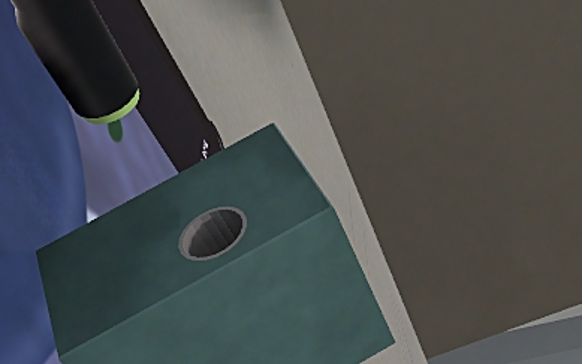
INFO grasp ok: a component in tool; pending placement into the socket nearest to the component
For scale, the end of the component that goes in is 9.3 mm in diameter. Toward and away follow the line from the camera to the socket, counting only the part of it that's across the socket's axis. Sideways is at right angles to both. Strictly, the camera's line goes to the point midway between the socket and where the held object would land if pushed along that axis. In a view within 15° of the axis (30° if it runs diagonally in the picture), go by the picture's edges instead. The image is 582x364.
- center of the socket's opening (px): [212, 232]
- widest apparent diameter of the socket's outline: 66 px
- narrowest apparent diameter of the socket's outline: 40 px
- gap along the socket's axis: 35 mm
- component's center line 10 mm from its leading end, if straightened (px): [67, 38]

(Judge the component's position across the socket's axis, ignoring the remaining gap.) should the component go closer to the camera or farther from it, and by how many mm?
farther from the camera, 10 mm

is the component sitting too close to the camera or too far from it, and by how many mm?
too close to the camera, 10 mm
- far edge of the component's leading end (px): [100, 86]
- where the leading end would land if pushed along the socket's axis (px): [222, 269]
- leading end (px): [110, 103]

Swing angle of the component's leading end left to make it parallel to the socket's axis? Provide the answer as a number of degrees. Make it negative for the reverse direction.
-2

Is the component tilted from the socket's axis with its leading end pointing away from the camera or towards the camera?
away

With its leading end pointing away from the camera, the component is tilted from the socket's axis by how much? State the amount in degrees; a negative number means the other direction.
+6
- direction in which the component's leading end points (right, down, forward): [0.19, 0.54, 0.82]
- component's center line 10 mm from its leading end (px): [71, 40]
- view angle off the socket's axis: 54°
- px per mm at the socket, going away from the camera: 3.4
